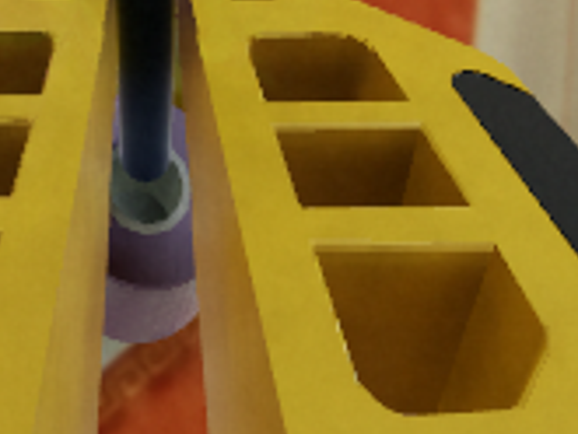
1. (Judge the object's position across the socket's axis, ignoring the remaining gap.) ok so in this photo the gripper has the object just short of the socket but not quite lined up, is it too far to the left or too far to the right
too far to the left
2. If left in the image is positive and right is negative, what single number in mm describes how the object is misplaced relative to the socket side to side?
+0.8 mm
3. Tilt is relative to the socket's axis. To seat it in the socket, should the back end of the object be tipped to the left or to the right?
right
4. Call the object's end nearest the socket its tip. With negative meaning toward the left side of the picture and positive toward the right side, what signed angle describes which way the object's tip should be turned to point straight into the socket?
-7°
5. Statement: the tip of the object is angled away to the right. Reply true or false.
true
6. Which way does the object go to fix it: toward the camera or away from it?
Toward the camera, 2.3 mm.
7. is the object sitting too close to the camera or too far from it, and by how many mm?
too far from the camera, 2.3 mm
